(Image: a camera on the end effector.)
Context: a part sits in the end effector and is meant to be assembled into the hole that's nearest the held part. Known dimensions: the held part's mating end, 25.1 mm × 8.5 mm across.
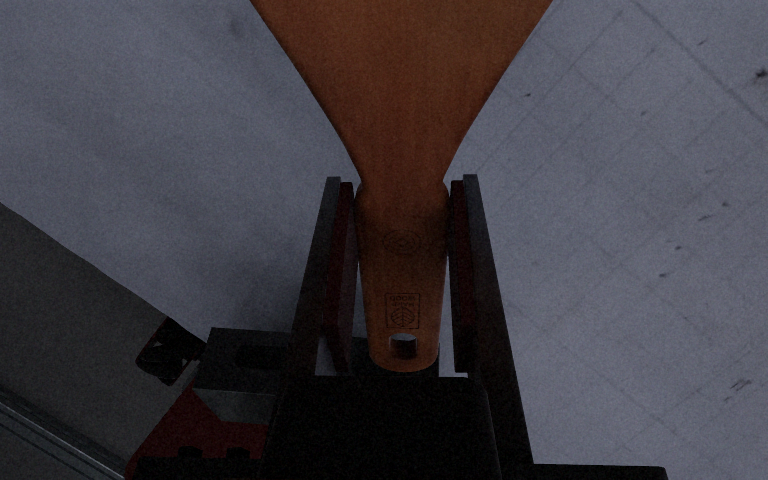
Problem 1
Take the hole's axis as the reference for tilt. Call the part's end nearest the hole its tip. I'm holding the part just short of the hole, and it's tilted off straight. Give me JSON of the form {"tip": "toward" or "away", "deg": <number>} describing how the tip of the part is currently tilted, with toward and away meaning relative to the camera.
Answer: {"tip": "toward", "deg": 4}

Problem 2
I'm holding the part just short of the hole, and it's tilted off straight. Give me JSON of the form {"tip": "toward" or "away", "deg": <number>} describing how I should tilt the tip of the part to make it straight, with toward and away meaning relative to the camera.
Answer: {"tip": "away", "deg": 4}

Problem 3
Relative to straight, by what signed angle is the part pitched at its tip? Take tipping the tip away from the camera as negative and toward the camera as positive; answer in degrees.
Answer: +4°

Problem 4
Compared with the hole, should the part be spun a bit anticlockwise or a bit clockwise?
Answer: clockwise

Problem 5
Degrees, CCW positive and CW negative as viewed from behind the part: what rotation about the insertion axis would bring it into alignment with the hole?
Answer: -3°

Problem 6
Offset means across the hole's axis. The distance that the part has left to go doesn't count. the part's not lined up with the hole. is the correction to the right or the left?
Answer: to the left

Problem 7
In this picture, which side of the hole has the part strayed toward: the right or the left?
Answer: It has strayed toward the right.

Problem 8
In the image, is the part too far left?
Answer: No
